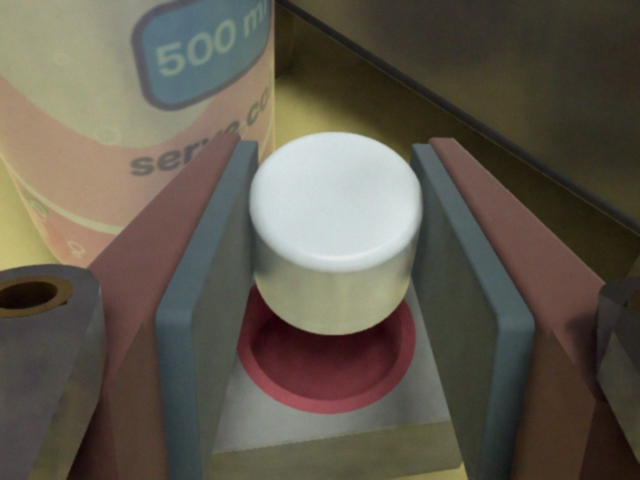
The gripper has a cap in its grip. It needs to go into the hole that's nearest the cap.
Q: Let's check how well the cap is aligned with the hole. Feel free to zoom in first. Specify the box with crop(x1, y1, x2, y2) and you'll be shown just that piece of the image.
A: crop(140, 100, 520, 480)
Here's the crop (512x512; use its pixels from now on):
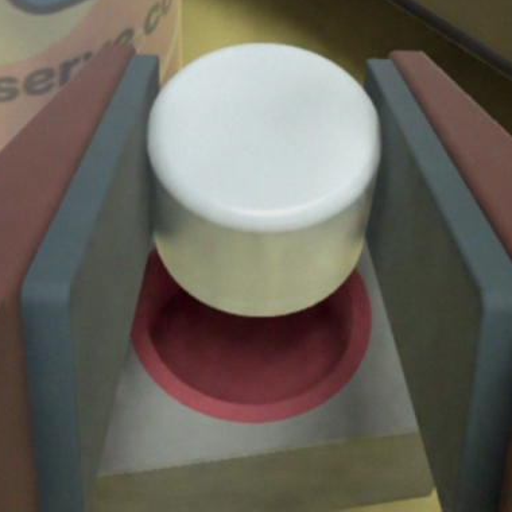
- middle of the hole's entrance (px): (249, 307)
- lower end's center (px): (258, 223)
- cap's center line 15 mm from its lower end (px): (262, 151)
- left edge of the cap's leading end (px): (154, 215)
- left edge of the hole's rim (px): (146, 299)
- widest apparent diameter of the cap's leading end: 210 px
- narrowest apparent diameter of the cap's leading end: 177 px
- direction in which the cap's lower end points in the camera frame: [-0.01, 0.57, 0.82]
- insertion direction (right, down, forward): [-0.03, 0.63, 0.78]
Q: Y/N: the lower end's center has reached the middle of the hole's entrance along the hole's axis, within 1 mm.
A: no
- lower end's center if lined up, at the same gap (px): (257, 212)
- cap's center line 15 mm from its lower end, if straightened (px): (265, 143)
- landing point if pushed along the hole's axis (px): (251, 318)
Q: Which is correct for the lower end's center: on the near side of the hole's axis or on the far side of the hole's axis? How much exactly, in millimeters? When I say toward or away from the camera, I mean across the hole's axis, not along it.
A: 1.7 mm to the near side
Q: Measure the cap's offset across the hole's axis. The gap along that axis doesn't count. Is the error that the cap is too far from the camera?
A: No
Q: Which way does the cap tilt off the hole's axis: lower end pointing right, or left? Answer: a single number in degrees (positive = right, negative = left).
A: +1
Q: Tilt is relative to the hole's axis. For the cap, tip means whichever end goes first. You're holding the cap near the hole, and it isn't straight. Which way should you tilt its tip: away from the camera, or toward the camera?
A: toward
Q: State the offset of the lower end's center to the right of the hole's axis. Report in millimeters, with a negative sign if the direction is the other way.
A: +0.3
